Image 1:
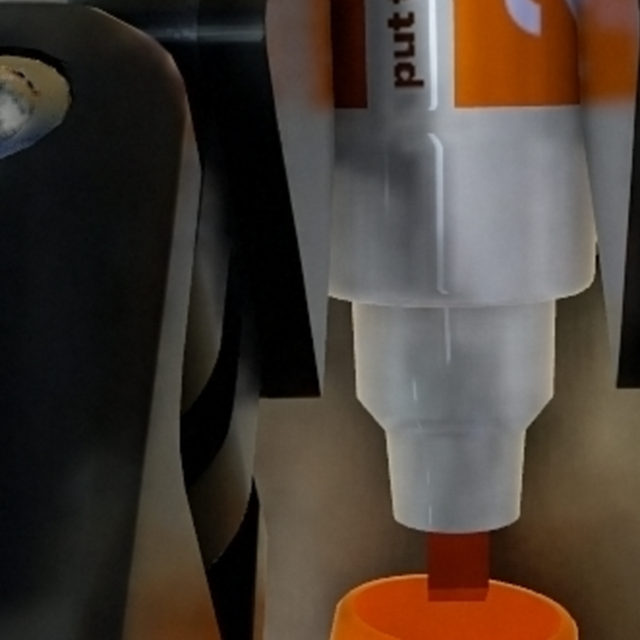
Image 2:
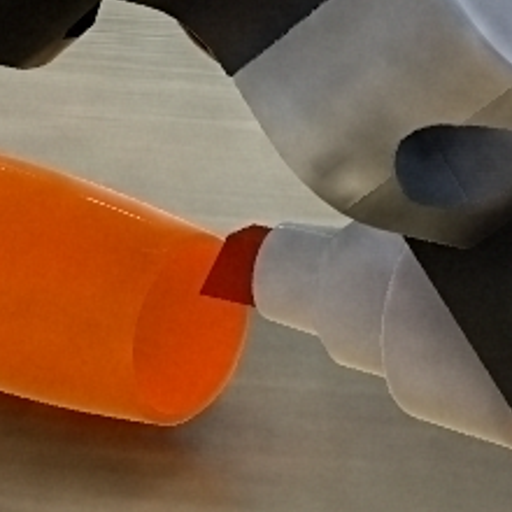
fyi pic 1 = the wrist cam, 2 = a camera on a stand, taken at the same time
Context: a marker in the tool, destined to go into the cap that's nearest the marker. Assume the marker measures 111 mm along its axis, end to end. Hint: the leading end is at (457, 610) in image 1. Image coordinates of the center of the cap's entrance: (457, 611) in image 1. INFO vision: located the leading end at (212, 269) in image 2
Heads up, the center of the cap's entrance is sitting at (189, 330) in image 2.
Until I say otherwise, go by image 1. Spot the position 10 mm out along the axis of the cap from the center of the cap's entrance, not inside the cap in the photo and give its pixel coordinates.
(469, 452)
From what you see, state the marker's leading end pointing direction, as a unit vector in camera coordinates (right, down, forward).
[0.02, 1.00, 0.06]
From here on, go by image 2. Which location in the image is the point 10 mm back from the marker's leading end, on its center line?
(326, 294)
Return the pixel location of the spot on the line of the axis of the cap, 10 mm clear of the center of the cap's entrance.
(293, 362)
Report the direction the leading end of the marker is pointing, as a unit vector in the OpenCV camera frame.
[-0.83, -0.24, 0.50]
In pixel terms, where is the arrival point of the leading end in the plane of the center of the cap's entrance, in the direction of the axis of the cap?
(192, 263)
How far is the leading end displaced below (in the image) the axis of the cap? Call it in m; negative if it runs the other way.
-0.005
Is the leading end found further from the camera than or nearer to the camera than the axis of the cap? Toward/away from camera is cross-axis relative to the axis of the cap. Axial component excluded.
nearer
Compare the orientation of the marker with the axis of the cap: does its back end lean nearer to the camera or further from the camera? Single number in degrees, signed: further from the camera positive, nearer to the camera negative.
4
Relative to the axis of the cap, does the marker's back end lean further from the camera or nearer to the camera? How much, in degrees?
further, 4 degrees
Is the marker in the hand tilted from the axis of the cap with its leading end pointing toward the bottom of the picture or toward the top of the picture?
down
